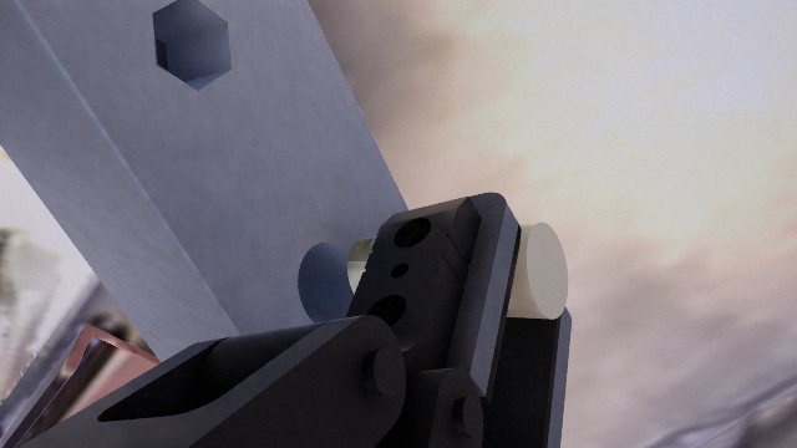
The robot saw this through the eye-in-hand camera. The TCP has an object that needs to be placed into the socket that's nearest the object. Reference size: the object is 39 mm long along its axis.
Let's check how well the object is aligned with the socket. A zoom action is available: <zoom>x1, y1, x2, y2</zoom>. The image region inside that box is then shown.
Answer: <zoom>140, 18, 570, 448</zoom>
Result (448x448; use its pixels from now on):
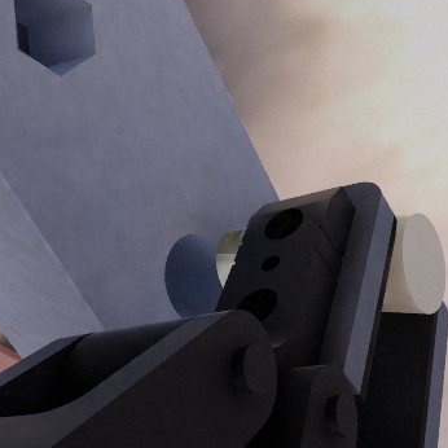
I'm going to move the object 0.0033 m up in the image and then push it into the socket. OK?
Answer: Not yet. That move goes the wrong way. Tilt the object's back end 4° down in the image and 7° towards the camera, pivoting on its leading end. Shift the object 0.0033 m down in the image. Then slide it straight in.
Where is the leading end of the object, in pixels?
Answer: (240, 267)
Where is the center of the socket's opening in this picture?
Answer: (201, 280)
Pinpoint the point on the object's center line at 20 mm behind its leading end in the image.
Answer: (327, 266)
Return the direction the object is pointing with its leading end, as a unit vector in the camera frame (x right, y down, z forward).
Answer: [-0.80, 0.05, 0.60]
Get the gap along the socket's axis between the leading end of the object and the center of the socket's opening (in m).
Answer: 0.0110
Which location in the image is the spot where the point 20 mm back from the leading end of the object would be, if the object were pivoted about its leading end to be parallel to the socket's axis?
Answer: (318, 272)
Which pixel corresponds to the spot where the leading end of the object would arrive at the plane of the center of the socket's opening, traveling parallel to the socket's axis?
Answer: (202, 264)
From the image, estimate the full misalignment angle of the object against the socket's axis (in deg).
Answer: 8
